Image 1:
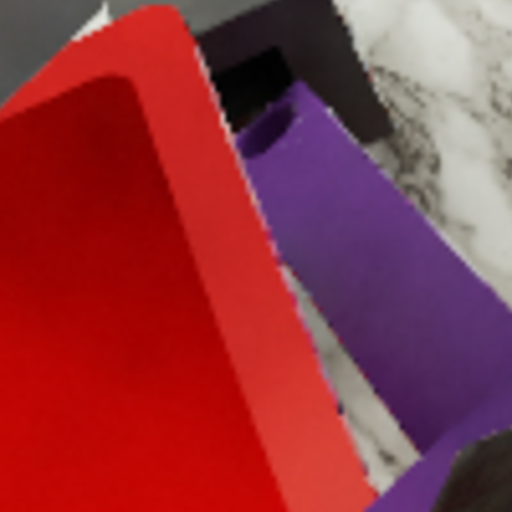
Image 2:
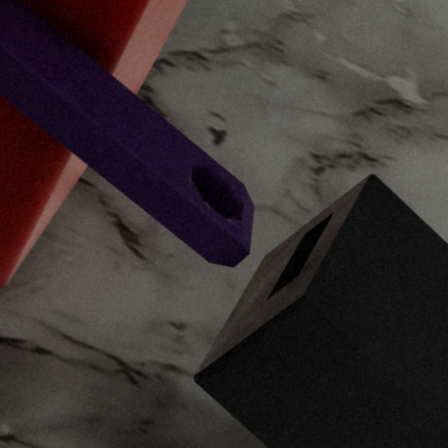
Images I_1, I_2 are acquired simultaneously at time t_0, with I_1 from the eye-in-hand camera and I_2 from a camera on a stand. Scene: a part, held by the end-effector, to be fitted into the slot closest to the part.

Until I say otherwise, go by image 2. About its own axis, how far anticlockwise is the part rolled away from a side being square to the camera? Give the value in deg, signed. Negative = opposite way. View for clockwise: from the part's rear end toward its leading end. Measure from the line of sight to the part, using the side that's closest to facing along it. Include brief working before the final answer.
Across its leading end, its midline runs from (233, 247) to (255, 227)
Square to the camera, that would run from (234, 250) to (255, 225)
So it's rolled about 27° clockwise
Answer: -27
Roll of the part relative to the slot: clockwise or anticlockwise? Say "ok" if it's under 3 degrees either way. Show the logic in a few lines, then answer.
Across its leading end, its midline runs from (233, 247) to (255, 227)
Matched to the slot, that would run from (234, 244) to (255, 230)
So it's rolled about 15° anticlockwise
Answer: anticlockwise
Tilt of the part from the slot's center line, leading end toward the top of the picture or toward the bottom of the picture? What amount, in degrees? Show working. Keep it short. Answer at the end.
Leading end at (244, 237)
30 mm back along its center line: (86, 108)
If it were straight, that would be at (90, 95)
The difference has a component of 12.5 px toward the bottom of the picture
At about 7.15 px/mm, that's 12.5 / 7.15 = 1.7 mm
Its rear end leans asin(1.7 / 30) = 3° that way, so its leading end points toward the top of the picture
Answer: up, 3 degrees
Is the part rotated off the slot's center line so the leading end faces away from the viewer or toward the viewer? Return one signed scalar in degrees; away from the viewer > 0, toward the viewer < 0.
9
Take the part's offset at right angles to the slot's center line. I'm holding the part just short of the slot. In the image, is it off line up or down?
down
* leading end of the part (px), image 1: (265, 125)
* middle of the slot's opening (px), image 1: (233, 93)
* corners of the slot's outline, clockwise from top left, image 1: (167, 95), (277, 45), (300, 89), (191, 140)
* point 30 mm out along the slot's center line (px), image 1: (261, 196)
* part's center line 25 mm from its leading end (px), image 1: (316, 191)
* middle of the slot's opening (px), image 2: (300, 255)
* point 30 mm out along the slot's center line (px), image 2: (148, 114)
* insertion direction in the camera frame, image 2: [0.72, 0.66, 0.21]
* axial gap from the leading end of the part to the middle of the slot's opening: 7.8 mm
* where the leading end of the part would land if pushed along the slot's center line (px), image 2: (284, 273)
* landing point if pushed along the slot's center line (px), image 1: (258, 101)
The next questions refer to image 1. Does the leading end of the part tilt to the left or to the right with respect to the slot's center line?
left
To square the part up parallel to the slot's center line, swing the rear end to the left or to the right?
left
